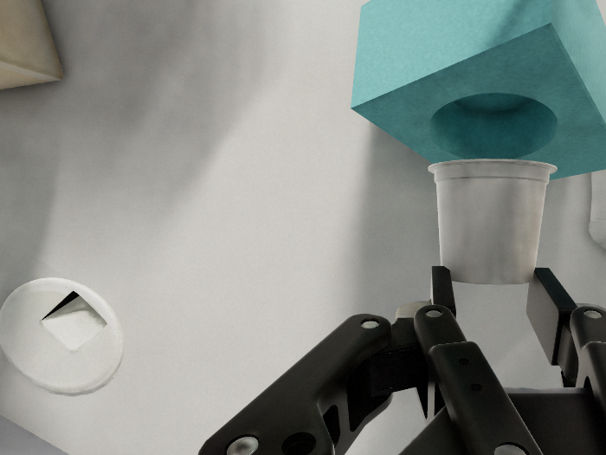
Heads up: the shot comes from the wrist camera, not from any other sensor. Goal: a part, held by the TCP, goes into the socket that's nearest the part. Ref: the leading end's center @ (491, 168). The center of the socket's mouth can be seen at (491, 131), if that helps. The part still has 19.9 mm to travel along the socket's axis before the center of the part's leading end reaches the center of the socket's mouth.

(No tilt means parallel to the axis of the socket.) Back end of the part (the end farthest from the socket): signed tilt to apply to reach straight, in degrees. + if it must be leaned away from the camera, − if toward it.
-17°

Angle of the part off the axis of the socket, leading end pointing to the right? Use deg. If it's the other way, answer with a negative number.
0

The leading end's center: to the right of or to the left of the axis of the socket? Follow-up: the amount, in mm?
0.3 mm right

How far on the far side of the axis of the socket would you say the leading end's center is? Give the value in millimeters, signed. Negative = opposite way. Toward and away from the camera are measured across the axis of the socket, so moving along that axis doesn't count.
-6.8

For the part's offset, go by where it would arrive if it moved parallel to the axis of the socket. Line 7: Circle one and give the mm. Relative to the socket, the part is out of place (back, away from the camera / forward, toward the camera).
Forward, toward the camera, 6.8 mm

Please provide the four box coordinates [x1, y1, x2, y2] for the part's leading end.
[428, 158, 556, 176]

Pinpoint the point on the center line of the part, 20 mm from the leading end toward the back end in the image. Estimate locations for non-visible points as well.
(489, 219)

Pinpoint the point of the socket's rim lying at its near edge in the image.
(492, 92)

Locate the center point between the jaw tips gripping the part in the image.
(486, 288)

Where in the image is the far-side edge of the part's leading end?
(490, 176)

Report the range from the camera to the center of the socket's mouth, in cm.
18.6 cm

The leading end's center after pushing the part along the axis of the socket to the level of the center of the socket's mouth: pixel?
(492, 123)

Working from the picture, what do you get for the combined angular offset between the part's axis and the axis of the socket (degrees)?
17
